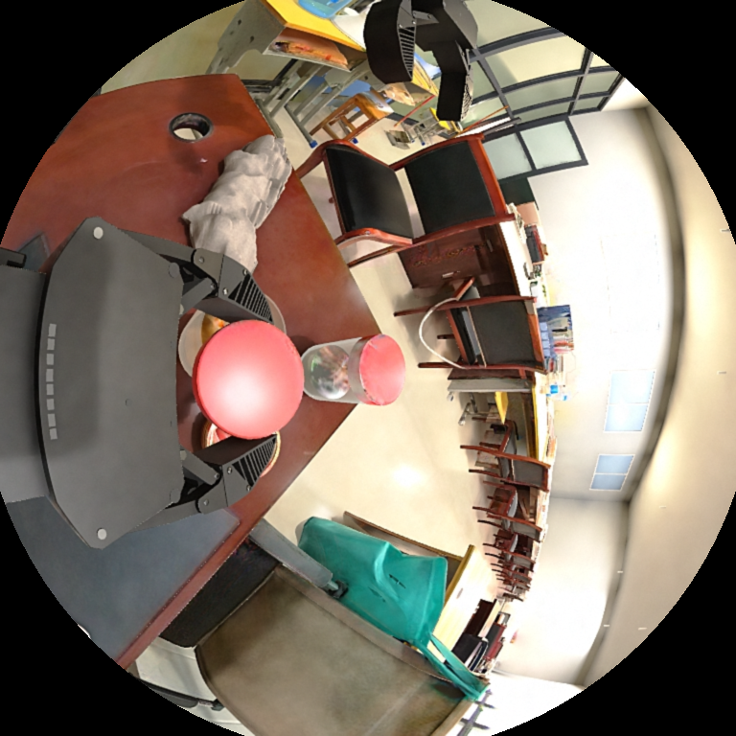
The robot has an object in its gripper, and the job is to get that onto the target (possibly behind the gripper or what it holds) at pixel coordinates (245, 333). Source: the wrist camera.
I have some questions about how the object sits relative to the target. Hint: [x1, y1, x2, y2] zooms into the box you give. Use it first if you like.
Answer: [30, 220, 330, 520]
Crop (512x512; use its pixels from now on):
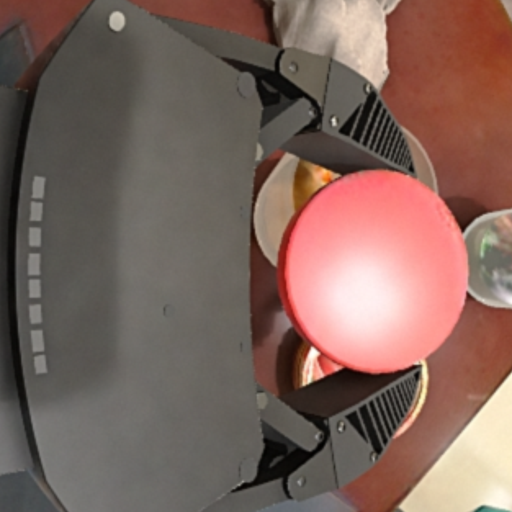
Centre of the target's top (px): (367, 192)
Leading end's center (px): (369, 271)
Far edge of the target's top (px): (437, 180)
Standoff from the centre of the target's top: 5 mm
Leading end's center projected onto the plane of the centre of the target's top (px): (365, 271)
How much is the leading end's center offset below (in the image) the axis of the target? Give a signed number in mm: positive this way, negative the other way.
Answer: 29
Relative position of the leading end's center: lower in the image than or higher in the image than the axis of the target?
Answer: Lower
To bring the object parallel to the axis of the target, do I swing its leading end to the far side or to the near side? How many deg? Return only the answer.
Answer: 0 degrees
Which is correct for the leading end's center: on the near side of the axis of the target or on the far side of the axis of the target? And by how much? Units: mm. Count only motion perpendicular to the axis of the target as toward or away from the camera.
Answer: 8 mm to the near side
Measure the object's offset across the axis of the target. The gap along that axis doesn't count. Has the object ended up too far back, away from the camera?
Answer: No
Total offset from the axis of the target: 30 mm
